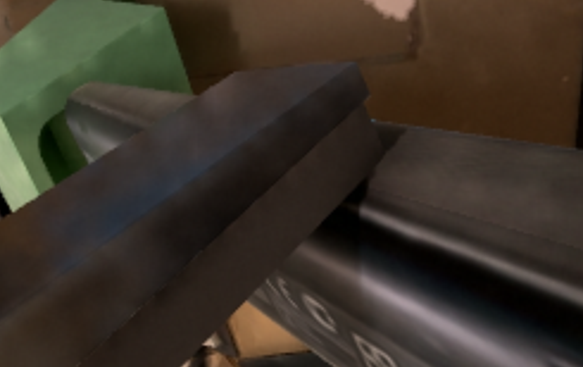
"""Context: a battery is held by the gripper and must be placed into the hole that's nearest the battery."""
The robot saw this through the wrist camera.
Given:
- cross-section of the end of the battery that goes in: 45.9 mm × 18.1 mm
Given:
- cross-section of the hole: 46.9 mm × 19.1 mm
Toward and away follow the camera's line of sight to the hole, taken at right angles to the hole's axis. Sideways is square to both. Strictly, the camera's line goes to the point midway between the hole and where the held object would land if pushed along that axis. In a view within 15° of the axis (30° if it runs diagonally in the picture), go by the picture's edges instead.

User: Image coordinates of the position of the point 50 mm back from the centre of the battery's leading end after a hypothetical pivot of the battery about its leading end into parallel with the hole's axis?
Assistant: [206, 188]

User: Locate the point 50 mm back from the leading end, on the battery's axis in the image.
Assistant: [159, 169]

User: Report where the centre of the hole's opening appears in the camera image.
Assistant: [74, 170]

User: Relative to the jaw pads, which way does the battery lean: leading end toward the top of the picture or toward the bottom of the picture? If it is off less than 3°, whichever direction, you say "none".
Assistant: none

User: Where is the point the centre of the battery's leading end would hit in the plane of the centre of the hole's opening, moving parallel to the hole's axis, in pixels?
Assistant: [88, 136]

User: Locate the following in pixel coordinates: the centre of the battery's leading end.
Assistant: [106, 144]

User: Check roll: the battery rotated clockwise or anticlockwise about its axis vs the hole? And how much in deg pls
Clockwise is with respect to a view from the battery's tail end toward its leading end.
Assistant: 0°

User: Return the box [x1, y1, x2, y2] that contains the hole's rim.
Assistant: [39, 108, 113, 226]

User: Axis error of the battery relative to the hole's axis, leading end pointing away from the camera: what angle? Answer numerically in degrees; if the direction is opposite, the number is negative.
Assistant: 20

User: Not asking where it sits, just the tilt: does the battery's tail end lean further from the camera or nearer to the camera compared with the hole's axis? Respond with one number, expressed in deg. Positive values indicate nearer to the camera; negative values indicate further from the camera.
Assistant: 20

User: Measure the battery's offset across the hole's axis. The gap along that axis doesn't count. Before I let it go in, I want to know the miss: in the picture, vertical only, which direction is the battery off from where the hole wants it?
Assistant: Up

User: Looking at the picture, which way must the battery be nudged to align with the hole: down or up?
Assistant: Down

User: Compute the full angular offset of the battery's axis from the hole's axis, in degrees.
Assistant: 20°
